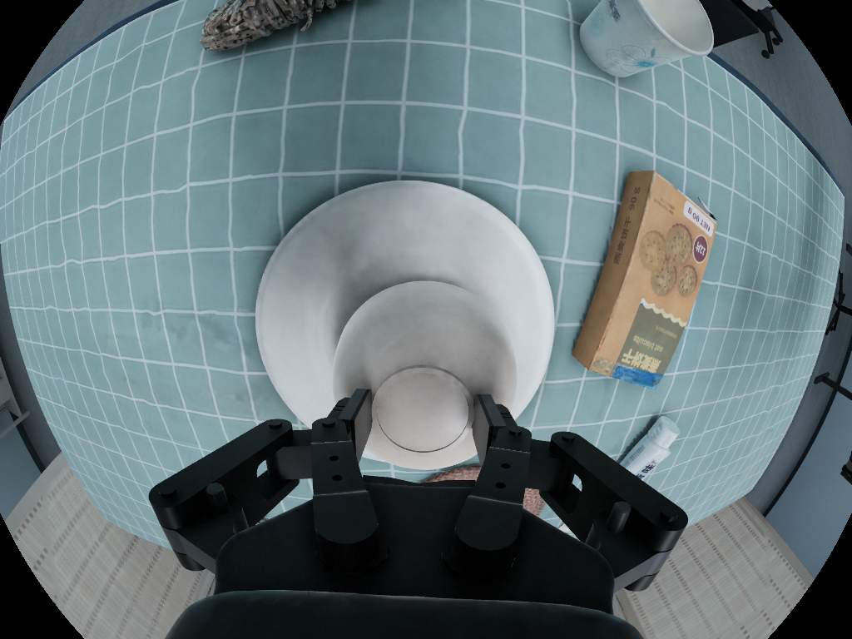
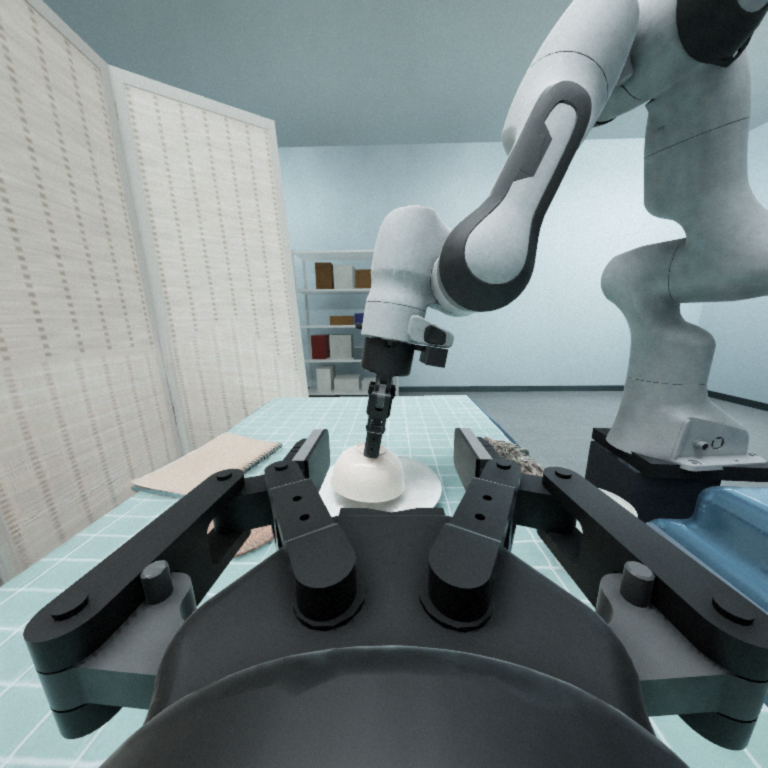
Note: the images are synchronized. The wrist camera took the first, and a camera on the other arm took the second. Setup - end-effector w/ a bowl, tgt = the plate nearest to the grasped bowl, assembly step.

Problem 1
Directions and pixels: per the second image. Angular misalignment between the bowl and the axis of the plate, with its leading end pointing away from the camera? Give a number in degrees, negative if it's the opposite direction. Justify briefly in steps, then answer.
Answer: If it were straight, the bowl would be seen about 58° from end-on
It's seen about 63° from end-on
Its tail end leans 63 - 58 = 5° away from the camera, so its leading end points toward the camera
Answer: -5

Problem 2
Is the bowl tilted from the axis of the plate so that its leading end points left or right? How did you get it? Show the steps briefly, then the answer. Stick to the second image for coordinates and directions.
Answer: Leading end at (367, 482)
30 mm back along its center line: (369, 464)
If it were straight, that would be at (367, 465)
The difference has a component of 2.2 px right
At about 0.64 px/mm, that's 2.2 / 0.64 = 3.4 mm
Its tail end leans asin(3.4 / 30) = 7° that way, so its leading end points left
Answer: left

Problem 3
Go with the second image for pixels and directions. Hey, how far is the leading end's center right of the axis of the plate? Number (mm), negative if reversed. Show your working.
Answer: Leading end at (367, 482), plate at (378, 483)
Gap along the axis ≈ 9.9 mm
Pushed straight in, it lands at (367, 487)
Its miss has a component of 10.2 px left
Scale that way ≈ 0.62 px/mm
Offset = 10.2 / 0.62 = 16.5 mm
Answer: -16.5

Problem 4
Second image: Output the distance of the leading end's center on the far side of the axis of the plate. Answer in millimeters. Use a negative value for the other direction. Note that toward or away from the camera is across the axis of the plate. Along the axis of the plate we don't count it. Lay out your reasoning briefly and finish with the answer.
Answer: The second image: leading end at (367, 482), plate at (378, 483)
The first image: leading end at (424, 372), plate at (406, 343)
Let g be the gap along the axis, d the offset away from the second image's camera, and s the offset to the right in the second image
s ≈ -16.5 mm
In the second image it looks 2.6 mm out along the axis: 0.85 g + 0.53 d + 0.01 s = 2.6
In the first image it looks 11.3 mm across the axis (right is positive): -1.0 d - 0.03 s = 11.3
Solving: g = 10.0 mm, d = -10.8 mm
Answer: -10.8

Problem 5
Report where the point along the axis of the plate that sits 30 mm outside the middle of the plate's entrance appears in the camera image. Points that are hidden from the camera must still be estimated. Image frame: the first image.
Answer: (407, 364)

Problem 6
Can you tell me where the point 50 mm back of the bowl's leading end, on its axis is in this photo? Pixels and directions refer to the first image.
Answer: (423, 408)

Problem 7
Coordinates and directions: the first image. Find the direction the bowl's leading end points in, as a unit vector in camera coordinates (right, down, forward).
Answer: [0.02, -0.20, 0.98]

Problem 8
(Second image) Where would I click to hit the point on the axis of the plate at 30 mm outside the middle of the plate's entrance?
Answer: (377, 467)

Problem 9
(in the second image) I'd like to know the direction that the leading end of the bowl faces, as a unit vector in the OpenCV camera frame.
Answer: [-0.10, 0.98, 0.14]

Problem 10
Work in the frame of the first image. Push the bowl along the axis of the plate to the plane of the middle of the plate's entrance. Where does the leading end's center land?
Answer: (424, 365)
